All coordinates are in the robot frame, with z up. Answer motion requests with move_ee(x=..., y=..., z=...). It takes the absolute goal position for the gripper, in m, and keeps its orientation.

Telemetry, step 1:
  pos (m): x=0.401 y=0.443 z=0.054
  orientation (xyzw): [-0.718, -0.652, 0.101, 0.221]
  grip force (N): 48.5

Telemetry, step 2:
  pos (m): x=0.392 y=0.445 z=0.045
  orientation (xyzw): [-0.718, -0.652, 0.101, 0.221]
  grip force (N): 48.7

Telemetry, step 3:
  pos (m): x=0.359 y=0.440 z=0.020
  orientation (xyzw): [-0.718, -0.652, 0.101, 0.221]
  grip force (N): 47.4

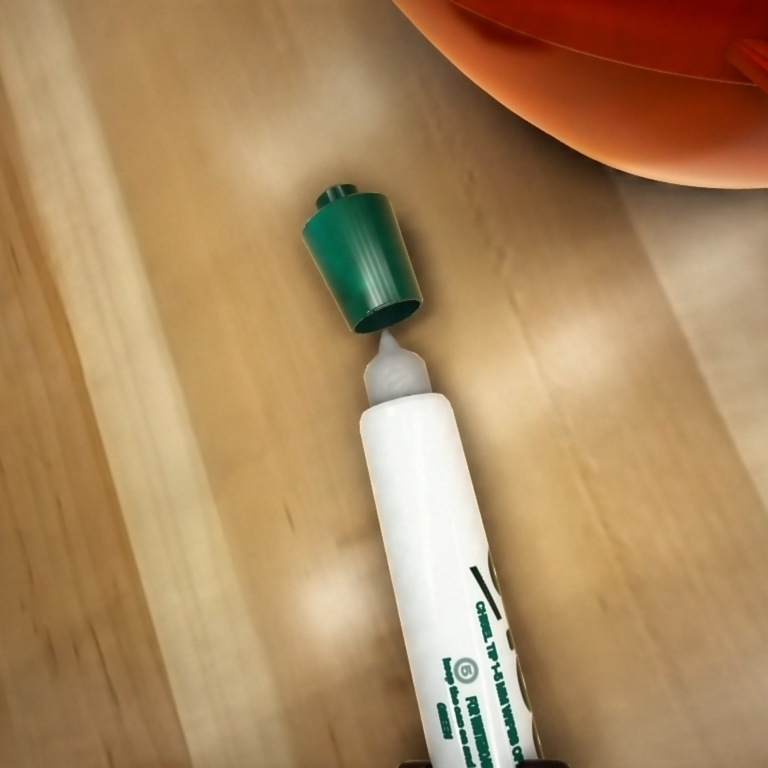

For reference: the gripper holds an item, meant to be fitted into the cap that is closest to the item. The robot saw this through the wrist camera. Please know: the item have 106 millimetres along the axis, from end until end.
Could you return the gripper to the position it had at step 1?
move_ee(x=0.401, y=0.443, z=0.054)
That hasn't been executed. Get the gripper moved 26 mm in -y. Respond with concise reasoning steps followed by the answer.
Now at x=0.359 y=0.440 z=0.020
Move by x=0.000 y=-0.026 z=0.000
x: 0.359 + 0.000 = 0.359
y: 0.440 - 0.026 = 0.414
z: 0.020 + 0.000 = 0.020
=> move_ee(x=0.359, y=0.414, z=0.020)
